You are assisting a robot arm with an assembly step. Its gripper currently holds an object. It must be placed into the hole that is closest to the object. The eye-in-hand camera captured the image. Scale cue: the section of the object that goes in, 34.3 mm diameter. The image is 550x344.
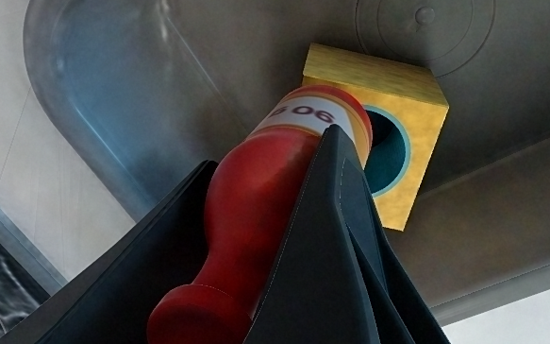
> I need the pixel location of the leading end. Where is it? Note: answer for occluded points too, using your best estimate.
[321, 132]
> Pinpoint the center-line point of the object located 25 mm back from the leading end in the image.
[304, 162]
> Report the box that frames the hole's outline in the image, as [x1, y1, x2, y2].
[308, 109, 405, 196]
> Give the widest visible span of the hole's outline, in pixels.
97
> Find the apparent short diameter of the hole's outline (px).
86
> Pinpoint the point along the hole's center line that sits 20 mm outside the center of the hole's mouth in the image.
[357, 180]
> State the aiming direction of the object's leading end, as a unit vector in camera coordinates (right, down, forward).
[0.28, -0.38, 0.88]
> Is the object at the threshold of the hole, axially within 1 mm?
No
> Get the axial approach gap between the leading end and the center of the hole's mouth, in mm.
15.5
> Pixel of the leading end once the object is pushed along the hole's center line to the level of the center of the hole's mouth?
[323, 115]
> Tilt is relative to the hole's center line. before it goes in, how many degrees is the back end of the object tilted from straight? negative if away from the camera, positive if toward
+2.9°
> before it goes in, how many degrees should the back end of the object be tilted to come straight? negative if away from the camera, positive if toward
-2.9°
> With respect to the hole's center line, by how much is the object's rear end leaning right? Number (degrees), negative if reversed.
-9.1
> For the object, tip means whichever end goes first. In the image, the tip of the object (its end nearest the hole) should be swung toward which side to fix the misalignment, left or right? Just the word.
left
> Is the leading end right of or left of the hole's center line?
Left
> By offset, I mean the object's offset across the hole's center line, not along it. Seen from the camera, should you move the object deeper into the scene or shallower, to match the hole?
Deeper
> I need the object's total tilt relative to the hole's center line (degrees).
9.6
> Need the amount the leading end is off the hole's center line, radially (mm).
19.5
